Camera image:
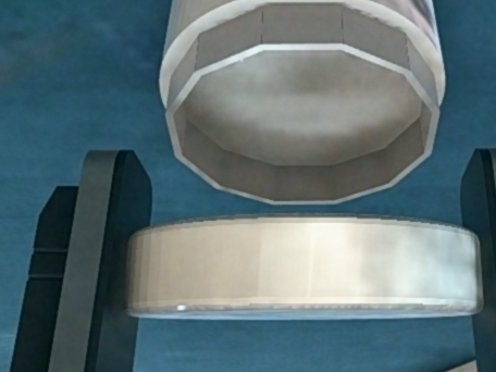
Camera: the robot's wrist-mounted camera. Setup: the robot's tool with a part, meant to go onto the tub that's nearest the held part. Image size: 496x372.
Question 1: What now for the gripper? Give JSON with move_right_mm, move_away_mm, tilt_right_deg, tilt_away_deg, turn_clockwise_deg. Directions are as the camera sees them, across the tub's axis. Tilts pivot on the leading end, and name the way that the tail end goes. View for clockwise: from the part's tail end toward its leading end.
{"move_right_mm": -0.2, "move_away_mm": 0.8, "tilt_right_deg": 0, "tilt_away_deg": -21, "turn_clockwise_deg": 0}
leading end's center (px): x=304, y=238
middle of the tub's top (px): x=303, y=135
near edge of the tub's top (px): x=303, y=40
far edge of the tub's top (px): x=303, y=206
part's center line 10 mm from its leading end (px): x=304, y=299
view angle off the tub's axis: 54 deg
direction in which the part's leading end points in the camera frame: [-0.01, -0.95, 0.32]
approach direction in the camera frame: [-0.03, -0.77, 0.64]
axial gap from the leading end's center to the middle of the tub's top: 22.5 mm
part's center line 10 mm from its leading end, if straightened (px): x=305, y=293
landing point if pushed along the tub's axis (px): x=304, y=132
